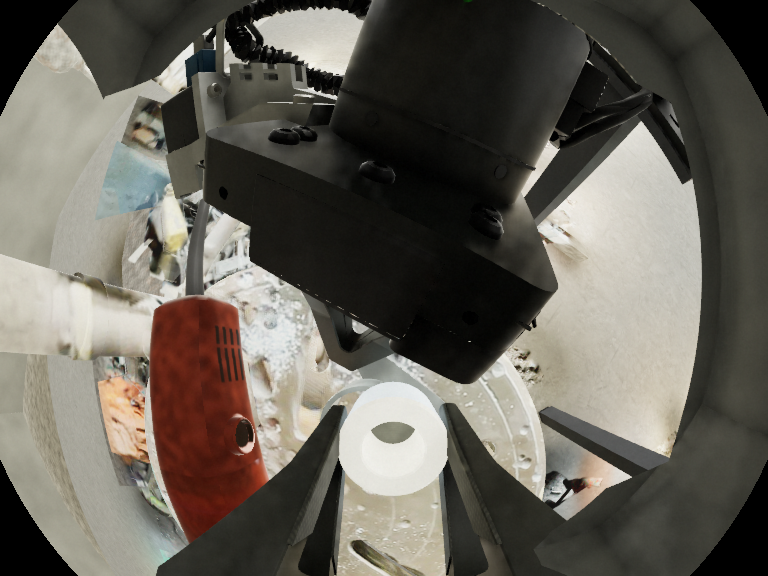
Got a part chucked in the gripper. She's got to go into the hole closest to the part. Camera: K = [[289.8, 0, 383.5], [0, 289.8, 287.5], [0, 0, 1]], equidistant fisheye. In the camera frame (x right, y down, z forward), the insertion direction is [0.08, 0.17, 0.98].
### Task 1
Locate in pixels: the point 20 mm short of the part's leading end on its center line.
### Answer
(393, 437)
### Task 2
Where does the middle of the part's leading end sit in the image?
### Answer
(392, 421)
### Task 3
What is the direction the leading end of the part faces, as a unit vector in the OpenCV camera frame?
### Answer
[0.02, 0.17, 0.99]
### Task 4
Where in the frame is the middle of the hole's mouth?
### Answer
(364, 430)
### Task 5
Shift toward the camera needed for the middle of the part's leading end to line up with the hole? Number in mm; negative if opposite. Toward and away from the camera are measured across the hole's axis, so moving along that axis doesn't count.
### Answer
-8.4
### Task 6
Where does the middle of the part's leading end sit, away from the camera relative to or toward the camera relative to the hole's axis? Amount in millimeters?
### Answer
8.4 mm toward
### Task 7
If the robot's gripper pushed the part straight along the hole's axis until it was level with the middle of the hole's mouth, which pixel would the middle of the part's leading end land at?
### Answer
(393, 420)
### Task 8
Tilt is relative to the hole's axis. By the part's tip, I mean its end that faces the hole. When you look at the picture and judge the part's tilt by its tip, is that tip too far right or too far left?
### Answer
The tip is too far left.
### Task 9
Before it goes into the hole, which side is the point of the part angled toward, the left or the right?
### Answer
It's angled toward the left.
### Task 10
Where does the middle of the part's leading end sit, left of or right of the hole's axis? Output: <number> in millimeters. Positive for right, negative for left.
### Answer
+9.9
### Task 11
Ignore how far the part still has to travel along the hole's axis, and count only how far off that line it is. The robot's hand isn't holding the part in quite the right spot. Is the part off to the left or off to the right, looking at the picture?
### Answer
It's off to the right.
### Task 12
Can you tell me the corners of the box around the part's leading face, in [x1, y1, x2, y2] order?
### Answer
[351, 381, 434, 458]
